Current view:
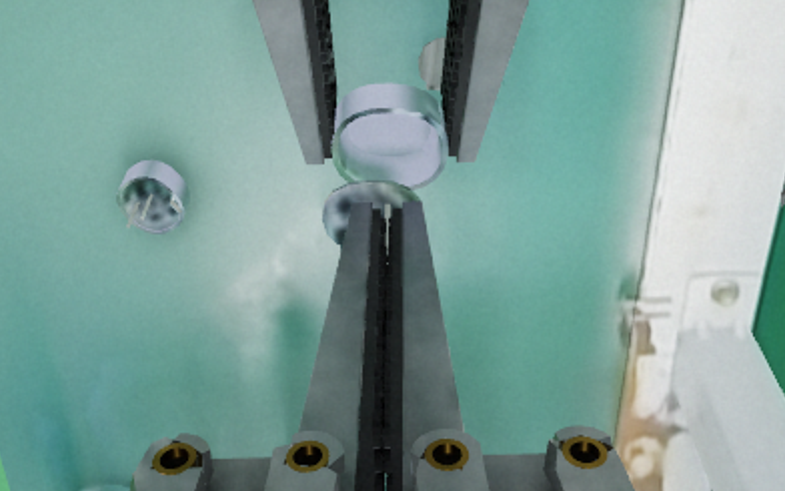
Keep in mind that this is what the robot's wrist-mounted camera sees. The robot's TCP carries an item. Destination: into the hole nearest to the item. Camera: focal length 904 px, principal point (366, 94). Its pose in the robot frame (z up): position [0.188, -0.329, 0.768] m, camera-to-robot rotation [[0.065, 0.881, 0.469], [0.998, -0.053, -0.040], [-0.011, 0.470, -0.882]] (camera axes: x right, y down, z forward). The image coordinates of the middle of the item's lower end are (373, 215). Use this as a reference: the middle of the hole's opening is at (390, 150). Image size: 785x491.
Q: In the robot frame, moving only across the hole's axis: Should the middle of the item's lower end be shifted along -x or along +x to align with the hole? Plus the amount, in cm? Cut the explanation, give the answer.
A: -x, 1.56 cm
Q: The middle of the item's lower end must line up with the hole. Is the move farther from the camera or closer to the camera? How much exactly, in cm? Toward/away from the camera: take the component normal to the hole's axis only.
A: Closer, 1.58 cm
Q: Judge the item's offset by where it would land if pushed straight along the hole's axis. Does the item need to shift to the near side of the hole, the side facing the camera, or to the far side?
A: near
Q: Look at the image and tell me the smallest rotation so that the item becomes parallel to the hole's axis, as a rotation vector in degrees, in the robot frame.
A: [-1, 0, 0]
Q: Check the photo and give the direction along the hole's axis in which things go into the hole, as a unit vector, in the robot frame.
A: [0.00, 0.00, -1.00]
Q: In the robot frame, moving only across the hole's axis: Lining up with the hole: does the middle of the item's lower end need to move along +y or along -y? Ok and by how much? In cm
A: +y, 0.49 cm
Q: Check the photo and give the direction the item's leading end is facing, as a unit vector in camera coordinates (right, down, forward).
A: [0.03, -0.47, 0.88]
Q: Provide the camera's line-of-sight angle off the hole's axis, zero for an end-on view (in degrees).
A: 32 degrees
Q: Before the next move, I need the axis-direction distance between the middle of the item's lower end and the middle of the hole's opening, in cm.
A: 0.32 cm
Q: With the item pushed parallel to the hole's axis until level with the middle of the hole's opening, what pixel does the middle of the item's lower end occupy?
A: (373, 207)
